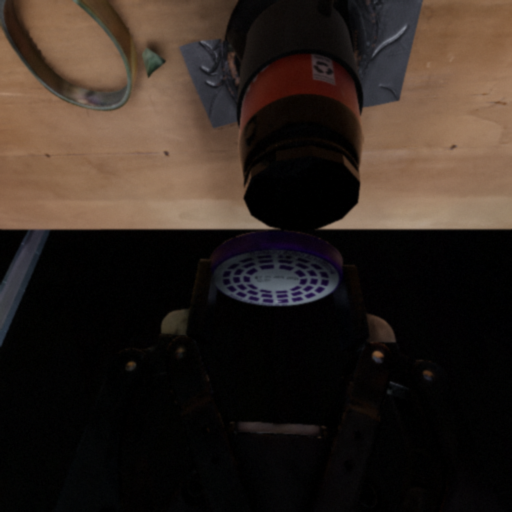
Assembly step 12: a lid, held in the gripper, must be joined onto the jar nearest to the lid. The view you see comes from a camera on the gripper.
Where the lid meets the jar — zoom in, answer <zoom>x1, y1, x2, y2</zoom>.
<zoom>170, 80, 420, 330</zoom>
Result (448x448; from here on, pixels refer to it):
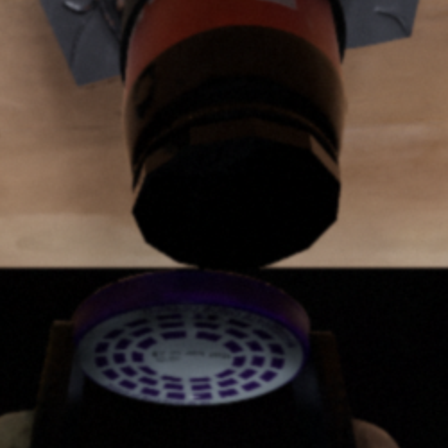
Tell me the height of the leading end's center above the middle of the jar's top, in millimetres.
33.8
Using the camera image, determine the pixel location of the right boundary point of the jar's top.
(340, 212)
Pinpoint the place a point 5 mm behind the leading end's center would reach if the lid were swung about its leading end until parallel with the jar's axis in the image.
(188, 353)
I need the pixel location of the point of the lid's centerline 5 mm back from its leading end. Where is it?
(188, 352)
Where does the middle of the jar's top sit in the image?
(233, 216)
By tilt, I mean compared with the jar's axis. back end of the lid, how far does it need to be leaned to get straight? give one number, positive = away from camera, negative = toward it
+3.3°
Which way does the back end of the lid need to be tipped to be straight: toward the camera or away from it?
The back end needs to be tipped away from the camera.
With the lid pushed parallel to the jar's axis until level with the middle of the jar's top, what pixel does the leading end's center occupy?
(189, 241)
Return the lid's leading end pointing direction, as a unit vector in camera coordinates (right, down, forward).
[0.04, -0.86, 0.51]
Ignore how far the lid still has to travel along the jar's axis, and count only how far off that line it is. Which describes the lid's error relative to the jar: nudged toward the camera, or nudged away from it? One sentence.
It's nudged away from the camera.
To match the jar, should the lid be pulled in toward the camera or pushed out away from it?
Pulled in
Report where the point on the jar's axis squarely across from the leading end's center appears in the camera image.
(238, 317)
